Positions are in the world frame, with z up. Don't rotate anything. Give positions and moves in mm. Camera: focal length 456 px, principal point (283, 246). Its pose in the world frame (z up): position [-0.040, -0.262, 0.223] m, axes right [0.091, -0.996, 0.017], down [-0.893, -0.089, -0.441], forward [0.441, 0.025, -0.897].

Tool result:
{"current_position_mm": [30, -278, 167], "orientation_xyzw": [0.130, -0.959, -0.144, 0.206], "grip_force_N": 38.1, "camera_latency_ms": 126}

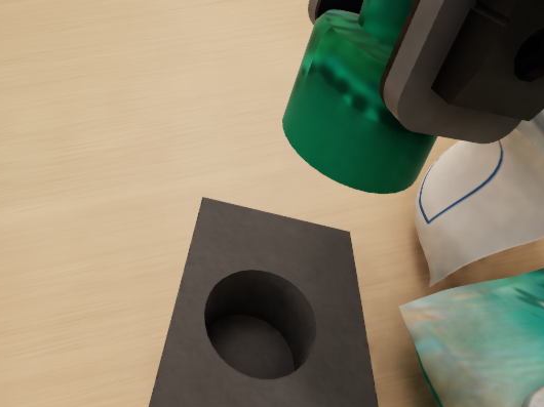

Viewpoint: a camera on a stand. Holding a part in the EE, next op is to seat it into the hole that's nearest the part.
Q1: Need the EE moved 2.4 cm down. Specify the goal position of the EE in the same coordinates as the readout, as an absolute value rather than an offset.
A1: [30, -278, 143]
